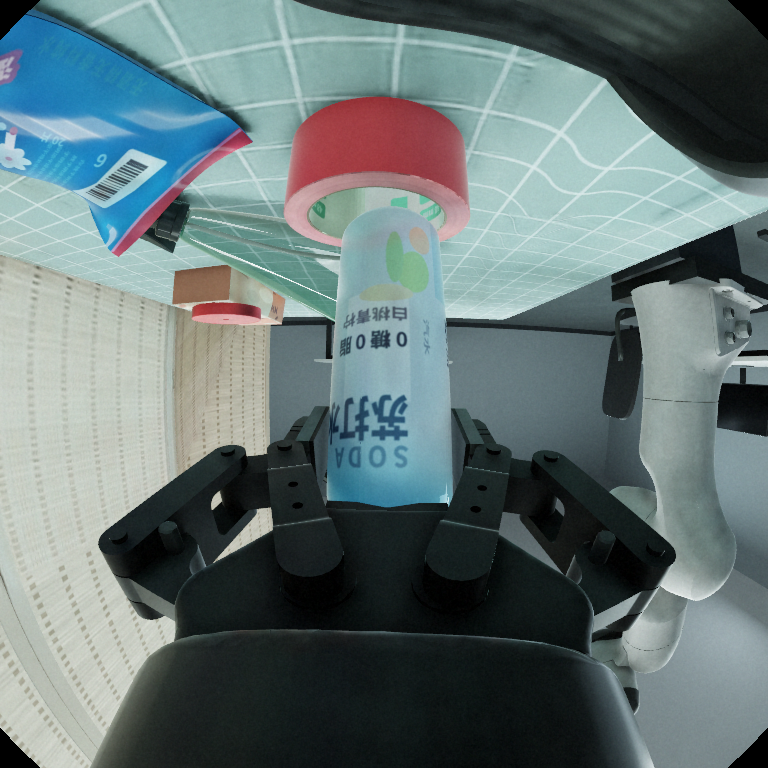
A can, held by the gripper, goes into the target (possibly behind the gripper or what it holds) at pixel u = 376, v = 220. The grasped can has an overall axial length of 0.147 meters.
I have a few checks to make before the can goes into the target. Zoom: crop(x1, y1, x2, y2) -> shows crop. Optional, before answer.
crop(90, 40, 540, 490)
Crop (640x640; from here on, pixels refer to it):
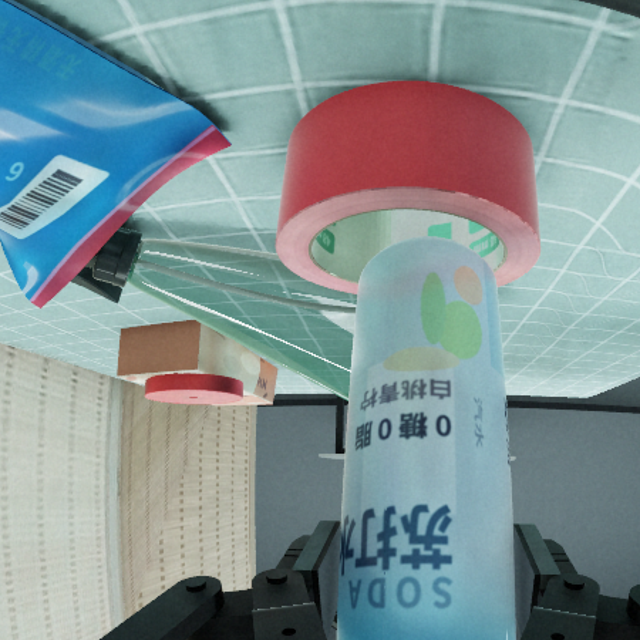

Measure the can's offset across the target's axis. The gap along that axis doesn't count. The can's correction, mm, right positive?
-7.7 mm

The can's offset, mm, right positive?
7.7 mm

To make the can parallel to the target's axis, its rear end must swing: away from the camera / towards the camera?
away

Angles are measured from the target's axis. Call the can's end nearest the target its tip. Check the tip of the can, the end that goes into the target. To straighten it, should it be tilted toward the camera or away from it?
Toward the camera
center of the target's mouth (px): (407, 256)
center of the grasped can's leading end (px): (427, 274)
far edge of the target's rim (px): (408, 289)
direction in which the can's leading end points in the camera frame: [0.01, -0.96, 0.29]
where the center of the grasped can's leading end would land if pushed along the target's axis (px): (427, 256)
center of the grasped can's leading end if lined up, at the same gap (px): (407, 273)
